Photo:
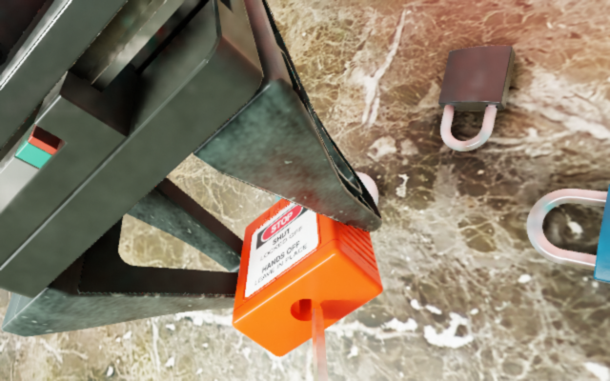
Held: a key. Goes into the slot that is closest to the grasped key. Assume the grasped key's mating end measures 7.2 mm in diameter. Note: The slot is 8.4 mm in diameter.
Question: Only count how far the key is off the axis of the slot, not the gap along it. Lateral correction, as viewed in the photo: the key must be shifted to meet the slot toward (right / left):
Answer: Left
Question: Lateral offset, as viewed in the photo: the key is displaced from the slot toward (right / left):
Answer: Right
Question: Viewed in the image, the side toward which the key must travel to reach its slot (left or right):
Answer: Left
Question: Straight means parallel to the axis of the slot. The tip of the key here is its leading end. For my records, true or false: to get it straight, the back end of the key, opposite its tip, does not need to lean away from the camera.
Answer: False
